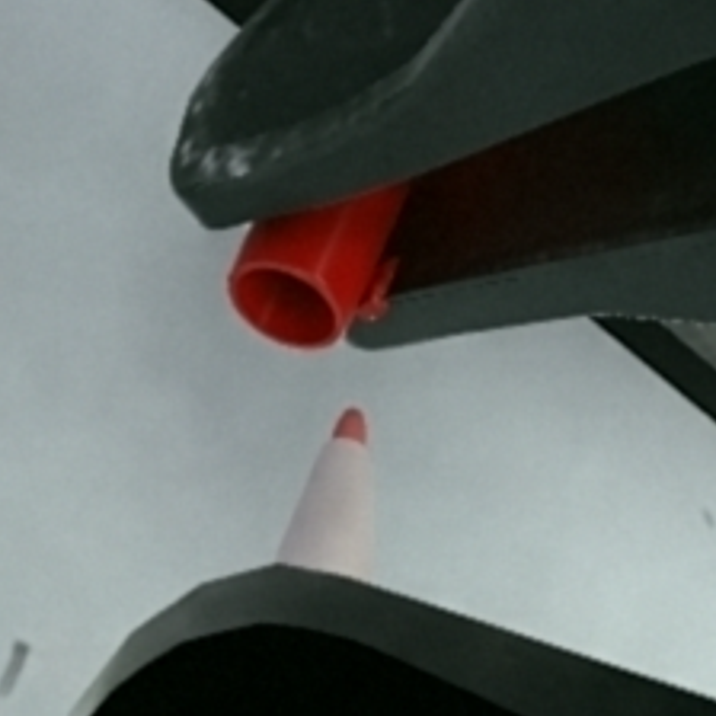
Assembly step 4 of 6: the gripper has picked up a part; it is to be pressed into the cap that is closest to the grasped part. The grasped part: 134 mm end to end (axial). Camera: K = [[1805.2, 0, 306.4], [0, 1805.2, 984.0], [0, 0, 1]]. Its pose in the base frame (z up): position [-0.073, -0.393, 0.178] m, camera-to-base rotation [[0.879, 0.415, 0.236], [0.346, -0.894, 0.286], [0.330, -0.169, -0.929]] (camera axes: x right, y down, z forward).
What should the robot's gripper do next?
Swing the part's tail end 10° to the left and 5° further from the camera, pivoting on its leading end. Shift the part 8.5 mm to the left. Then slide it straight in.
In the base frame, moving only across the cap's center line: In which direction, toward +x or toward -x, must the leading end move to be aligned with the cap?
-x
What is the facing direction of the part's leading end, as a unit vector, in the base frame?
[-0.16, 0.98, -0.08]
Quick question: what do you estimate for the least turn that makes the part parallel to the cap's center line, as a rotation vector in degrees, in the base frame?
[6, 0, -9]
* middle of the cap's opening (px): (285, 307)
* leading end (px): (354, 410)
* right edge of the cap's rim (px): (334, 331)
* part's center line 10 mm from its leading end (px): (334, 514)
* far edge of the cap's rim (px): (274, 336)
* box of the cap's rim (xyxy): [235, 268, 335, 344]
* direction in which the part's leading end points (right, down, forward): [0.17, -0.93, 0.32]
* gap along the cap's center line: 5.4 mm
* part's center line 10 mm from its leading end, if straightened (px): (312, 511)
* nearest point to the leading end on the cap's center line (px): (261, 360)
